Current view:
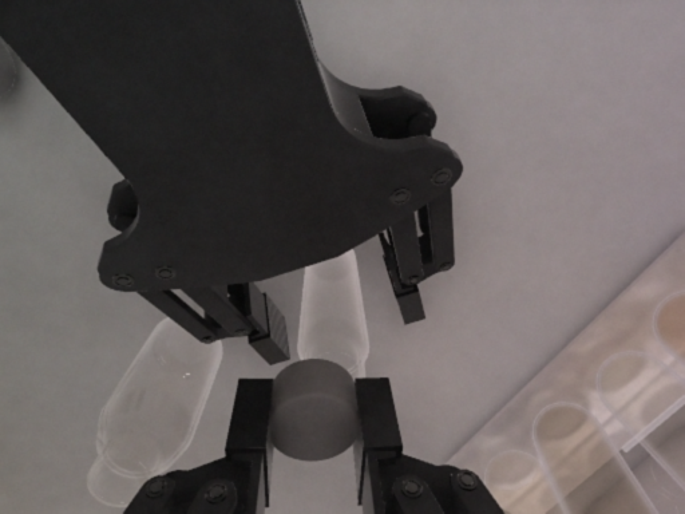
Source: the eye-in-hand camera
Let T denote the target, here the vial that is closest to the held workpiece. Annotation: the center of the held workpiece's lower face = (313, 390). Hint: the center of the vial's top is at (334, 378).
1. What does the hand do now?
Swing the held workpiece's back end 3.5° toward the viewer, pivoting on its leading end. Shift the held workpiece 5.3 mm to the right and 2.3 mm away from the viewer. Then slide it straight on.
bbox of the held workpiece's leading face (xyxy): [270, 357, 355, 421]
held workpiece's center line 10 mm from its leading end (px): (313, 422)
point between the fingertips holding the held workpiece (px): (313, 405)
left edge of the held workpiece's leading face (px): (270, 391)
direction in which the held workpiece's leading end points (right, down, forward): [-0.05, -0.45, 0.89]
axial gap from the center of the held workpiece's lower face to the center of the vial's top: 7.6 mm
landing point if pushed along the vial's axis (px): (314, 371)
